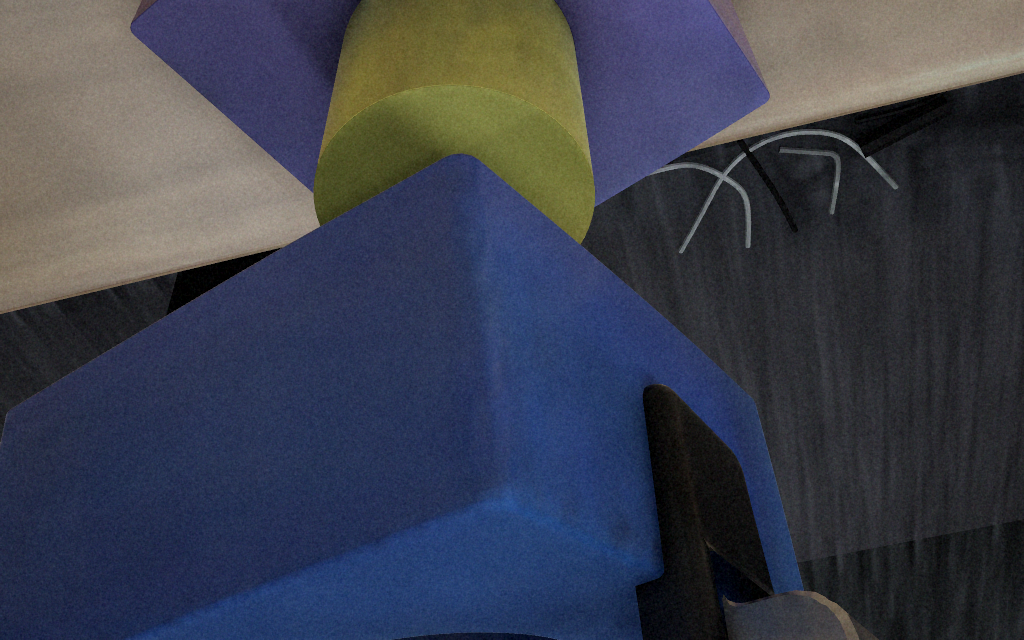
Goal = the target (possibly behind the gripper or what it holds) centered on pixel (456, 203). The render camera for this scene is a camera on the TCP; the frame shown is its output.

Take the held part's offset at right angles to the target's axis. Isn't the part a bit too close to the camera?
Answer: No
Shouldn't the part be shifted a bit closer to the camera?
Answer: Yes
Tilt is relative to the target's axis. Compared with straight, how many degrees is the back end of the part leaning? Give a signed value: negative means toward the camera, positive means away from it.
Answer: +11°
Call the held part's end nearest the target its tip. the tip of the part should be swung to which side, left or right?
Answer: right
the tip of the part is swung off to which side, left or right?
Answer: left
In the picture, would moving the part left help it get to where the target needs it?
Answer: No
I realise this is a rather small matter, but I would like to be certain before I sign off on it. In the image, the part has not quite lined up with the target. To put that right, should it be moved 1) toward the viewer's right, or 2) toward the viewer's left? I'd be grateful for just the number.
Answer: 1
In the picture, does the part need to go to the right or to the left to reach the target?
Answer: It needs to go to the right.
